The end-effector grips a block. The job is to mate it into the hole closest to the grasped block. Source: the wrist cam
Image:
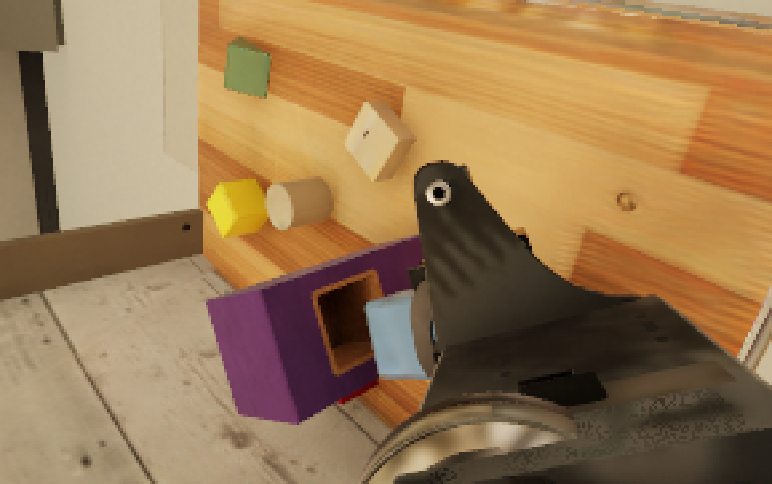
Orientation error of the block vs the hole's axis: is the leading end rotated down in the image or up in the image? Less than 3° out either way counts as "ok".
ok

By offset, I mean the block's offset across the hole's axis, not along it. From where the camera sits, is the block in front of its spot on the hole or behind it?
behind

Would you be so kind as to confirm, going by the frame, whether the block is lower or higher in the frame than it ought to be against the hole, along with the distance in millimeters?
Lower, 5.5 mm

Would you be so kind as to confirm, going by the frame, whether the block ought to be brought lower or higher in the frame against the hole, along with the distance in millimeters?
Higher, 5.5 mm

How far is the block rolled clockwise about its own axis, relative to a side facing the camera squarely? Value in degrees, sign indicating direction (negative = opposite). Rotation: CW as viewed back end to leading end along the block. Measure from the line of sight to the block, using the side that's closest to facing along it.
-12

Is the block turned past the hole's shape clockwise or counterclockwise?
clockwise

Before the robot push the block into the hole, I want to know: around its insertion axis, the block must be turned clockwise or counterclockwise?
Counterclockwise

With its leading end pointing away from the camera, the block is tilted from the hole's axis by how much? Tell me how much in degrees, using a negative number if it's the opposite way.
-3

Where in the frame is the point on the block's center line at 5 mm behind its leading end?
(404, 330)

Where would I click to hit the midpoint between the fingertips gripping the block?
(503, 318)

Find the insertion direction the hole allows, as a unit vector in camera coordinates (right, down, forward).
[-0.68, 0.20, 0.71]

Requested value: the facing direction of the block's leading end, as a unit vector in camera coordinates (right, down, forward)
[-0.72, 0.20, 0.66]

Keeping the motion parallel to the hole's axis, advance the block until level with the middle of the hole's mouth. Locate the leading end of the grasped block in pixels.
(366, 333)
